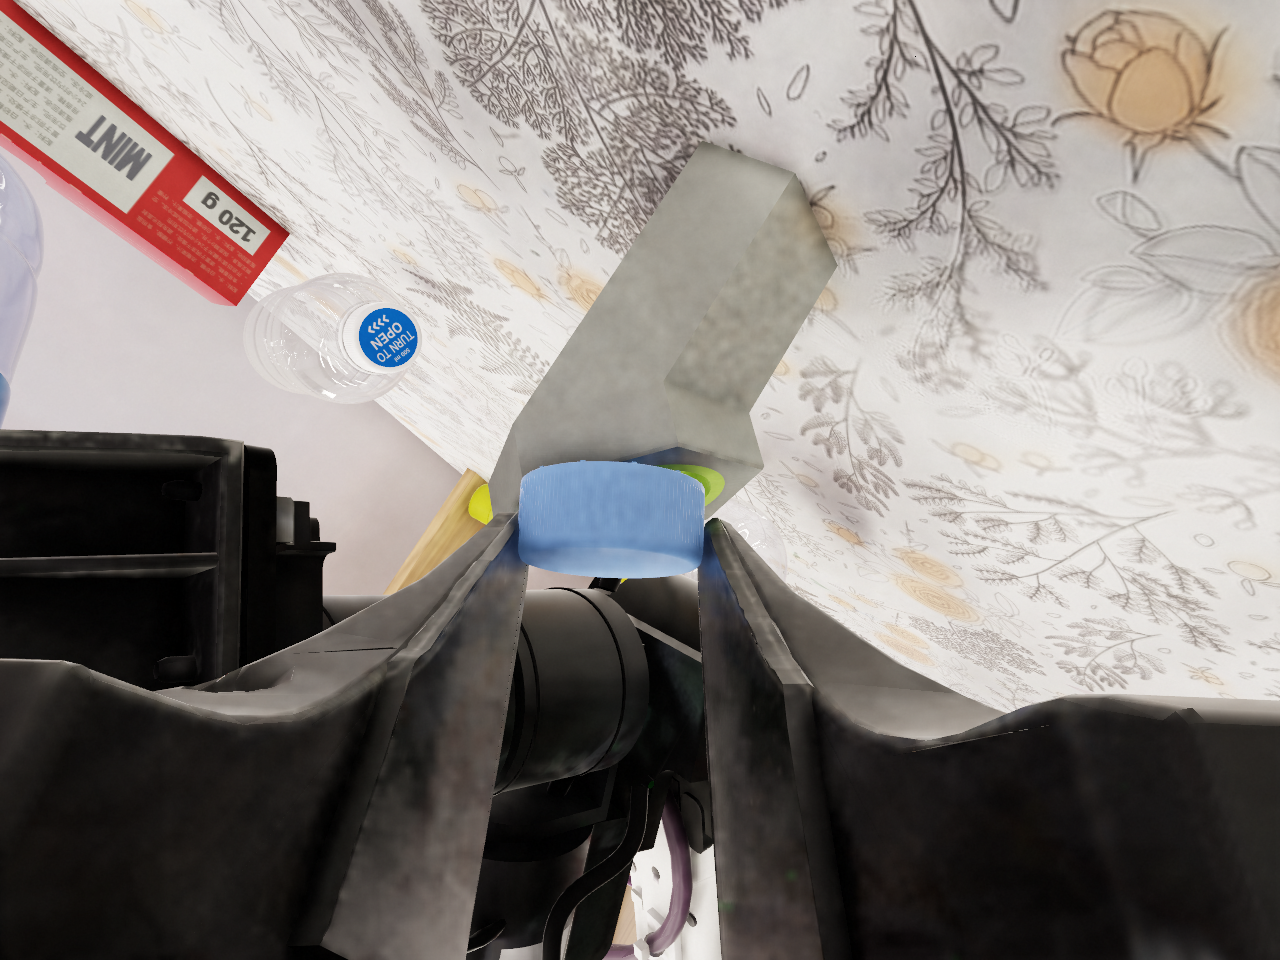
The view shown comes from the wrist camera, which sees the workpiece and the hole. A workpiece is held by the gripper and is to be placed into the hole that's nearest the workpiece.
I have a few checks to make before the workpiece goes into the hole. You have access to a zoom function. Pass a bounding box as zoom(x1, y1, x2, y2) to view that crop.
zoom(350, 200, 780, 630)
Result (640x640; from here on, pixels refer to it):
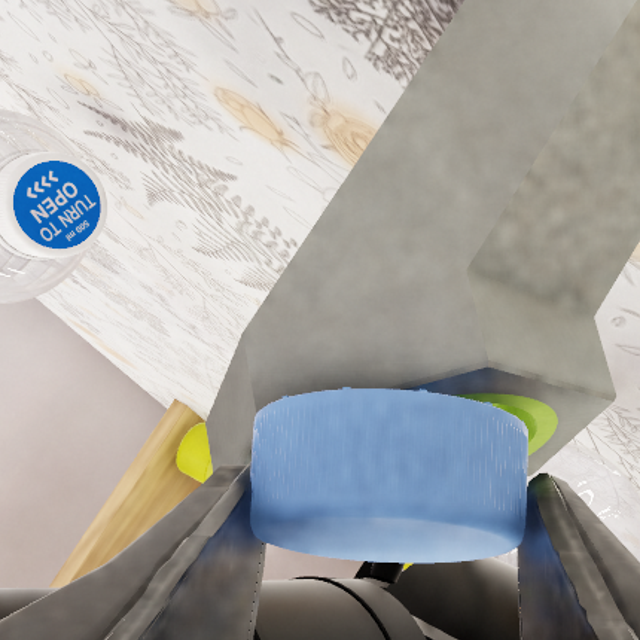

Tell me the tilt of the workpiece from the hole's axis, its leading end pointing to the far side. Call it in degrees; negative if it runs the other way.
-4

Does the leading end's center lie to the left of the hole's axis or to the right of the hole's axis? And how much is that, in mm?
2.1 mm left

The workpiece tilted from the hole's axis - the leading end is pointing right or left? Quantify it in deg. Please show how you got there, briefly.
Leading end at [391, 426]
10 mm back along its center line: [387, 509]
If it were straight, that would be at [408, 505]
The difference has a component of 21.2 px left
At about 8.56 px/mm, that's 21.2 / 8.56 = 2.5 mm
Its back end leans asin(2.5 / 10) = 14° that way, so its leading end points right
Answer: 14° right

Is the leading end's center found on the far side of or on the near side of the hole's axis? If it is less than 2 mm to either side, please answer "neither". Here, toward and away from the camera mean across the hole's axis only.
near side

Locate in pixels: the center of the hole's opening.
[414, 454]

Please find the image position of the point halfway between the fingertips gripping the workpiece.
[391, 430]

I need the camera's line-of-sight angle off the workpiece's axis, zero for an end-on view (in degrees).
75

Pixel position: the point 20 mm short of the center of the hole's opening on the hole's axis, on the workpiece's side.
[444, 593]

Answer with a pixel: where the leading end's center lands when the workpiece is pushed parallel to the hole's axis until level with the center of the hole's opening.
[385, 395]

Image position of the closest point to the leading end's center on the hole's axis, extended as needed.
[420, 482]
